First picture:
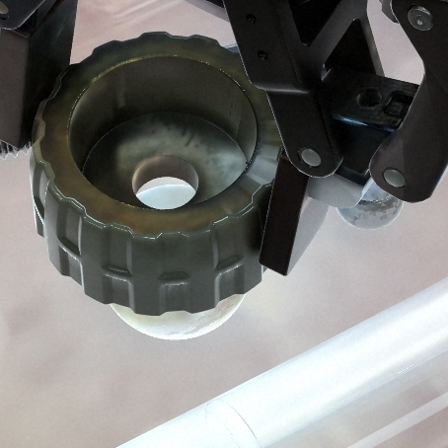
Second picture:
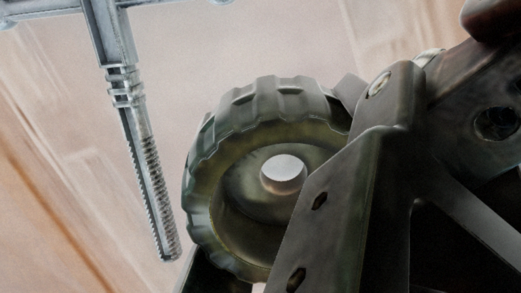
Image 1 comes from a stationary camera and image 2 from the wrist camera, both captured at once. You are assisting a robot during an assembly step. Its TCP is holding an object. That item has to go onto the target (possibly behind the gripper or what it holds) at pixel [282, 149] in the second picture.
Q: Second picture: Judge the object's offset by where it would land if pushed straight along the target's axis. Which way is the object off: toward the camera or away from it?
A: Away from the camera, 2.8 mm.
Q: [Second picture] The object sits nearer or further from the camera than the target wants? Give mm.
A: Further, 2.8 mm.
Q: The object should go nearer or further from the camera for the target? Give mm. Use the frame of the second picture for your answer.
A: Nearer, 2.8 mm.
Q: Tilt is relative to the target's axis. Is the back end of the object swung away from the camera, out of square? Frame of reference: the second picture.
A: Yes
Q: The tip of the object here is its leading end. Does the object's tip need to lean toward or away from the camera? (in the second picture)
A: It needs to lean away from the camera.
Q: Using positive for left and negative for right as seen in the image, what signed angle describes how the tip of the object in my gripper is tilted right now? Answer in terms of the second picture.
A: 5°
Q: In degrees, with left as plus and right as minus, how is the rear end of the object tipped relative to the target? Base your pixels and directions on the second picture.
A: -5°
